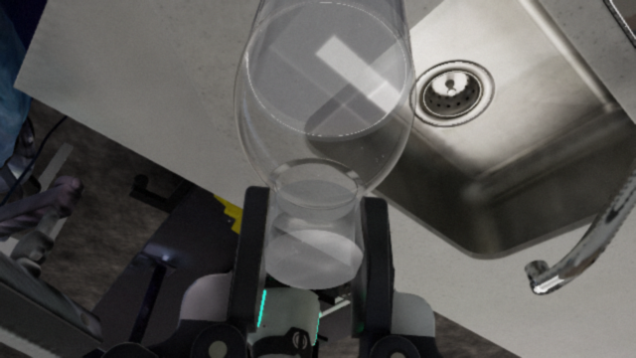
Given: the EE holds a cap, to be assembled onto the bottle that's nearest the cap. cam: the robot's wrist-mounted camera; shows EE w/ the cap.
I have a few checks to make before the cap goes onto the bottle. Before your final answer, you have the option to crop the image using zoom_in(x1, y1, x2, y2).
zoom_in(220, 70, 440, 290)
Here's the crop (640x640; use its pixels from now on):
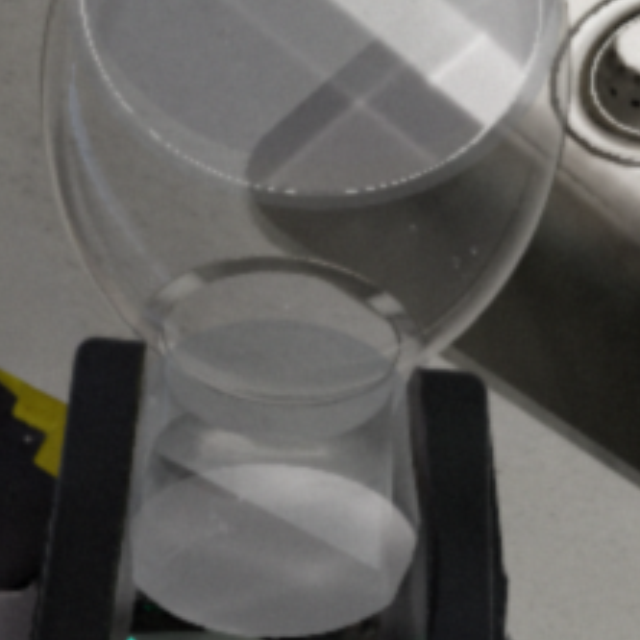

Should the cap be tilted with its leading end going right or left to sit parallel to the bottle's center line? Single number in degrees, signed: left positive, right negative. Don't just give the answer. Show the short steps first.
Leading end at [274, 419]
10 mm back along its center line: [272, 493]
If it were straight, that would be at [266, 498]
The difference has a component of 5.0 px right
At about 9.92 px/mm, that's 5.0 / 9.92 = 0.5 mm
Its back end leans asin(0.5 / 10) = 3° that way, so its leading end points left
Answer: -3

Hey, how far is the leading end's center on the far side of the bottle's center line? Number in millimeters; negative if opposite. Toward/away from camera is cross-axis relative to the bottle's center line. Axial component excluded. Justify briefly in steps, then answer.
Leading end at [274, 419], bottle at [277, 373]
Gap along the axis ≈ 6.9 mm
Pushed straight on, it lands at [279, 369]
Its miss has a component of 4.3 px closer to the camera
Scale that way ≈ 5.73 px/mm
Offset = 4.3 / 5.73 = 0.8 mm
Answer: -0.8

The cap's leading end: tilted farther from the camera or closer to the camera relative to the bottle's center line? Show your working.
If it were straight, the cap would be seen about 53° from end-on
It's seen about 48° from end-on
Its back end leans 53 - 48 = 5° closer to the camera, so its leading end points farther from the camera
Answer: farther

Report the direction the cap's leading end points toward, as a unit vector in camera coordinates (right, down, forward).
[0.01, -0.69, 0.72]
